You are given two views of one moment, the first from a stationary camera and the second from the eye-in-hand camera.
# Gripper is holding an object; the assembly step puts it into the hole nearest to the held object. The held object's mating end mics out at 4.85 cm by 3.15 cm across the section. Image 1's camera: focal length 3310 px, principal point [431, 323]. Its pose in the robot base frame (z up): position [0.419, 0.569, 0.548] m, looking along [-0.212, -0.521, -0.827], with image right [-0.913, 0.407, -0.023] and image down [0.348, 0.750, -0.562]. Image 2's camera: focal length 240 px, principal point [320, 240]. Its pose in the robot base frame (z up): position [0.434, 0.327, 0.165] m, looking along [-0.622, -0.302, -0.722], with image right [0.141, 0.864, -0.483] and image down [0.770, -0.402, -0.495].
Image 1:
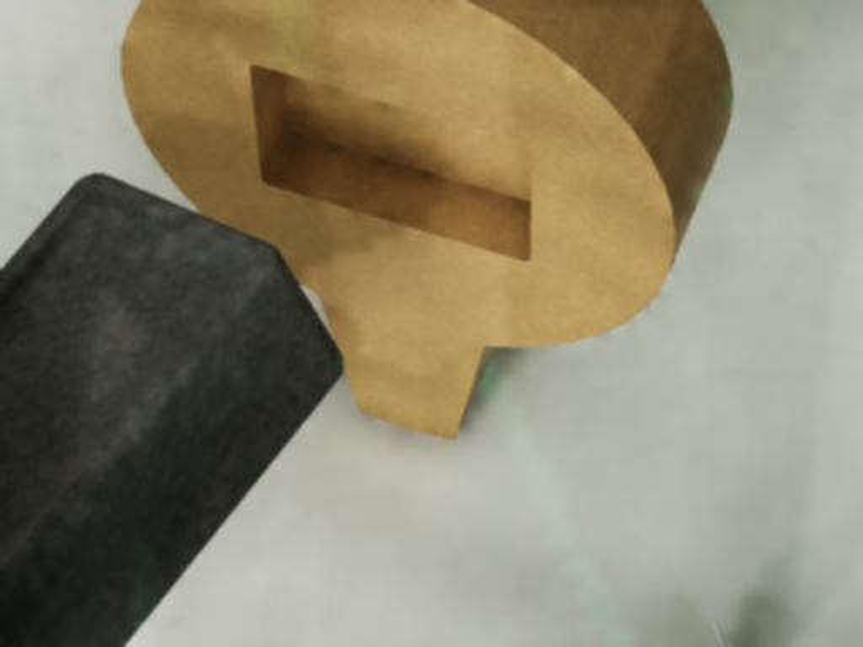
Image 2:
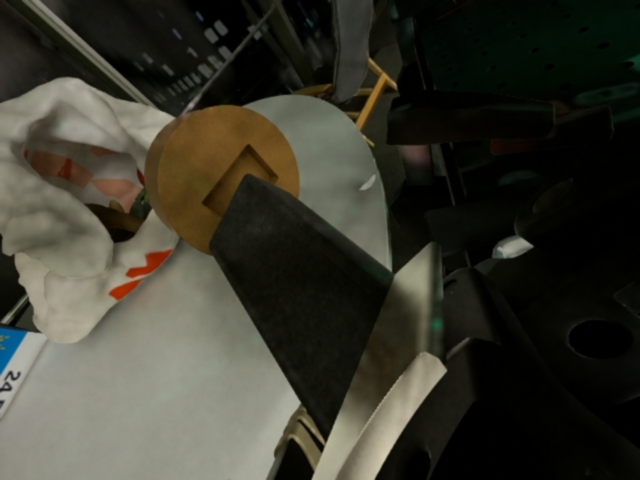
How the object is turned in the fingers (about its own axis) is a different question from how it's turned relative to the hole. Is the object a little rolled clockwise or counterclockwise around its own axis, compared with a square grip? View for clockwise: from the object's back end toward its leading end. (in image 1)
Counterclockwise

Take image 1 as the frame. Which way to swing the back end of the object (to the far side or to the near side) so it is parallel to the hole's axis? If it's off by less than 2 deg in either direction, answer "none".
Near side

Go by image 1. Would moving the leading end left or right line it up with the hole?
Right

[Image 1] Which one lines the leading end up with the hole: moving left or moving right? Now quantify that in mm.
Right, 19 mm

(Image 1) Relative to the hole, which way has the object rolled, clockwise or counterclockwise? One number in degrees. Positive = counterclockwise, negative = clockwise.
19.2

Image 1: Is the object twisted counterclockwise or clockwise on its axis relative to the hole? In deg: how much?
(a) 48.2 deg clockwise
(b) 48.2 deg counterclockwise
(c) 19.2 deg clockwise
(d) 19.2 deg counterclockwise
d
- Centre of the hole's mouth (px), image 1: [391, 164]
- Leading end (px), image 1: [221, 261]
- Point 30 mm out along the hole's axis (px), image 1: [327, 297]
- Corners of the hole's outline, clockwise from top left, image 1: [249, 62], [531, 144], [530, 263], [261, 182]
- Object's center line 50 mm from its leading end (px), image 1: [37, 483]
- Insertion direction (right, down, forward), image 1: [0.36, -0.78, 0.52]
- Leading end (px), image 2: [248, 217]
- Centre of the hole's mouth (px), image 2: [244, 188]
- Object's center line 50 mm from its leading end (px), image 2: [294, 267]
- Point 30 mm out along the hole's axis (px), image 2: [268, 194]
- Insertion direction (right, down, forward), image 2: [-0.71, -0.26, 0.65]
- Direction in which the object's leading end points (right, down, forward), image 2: [-0.61, -0.53, 0.59]
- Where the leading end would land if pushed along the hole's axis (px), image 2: [225, 208]
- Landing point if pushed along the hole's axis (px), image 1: [290, 125]

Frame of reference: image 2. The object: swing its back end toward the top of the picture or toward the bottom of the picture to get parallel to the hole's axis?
Up

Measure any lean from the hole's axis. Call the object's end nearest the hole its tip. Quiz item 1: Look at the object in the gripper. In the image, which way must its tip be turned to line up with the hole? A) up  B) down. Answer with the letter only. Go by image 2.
B
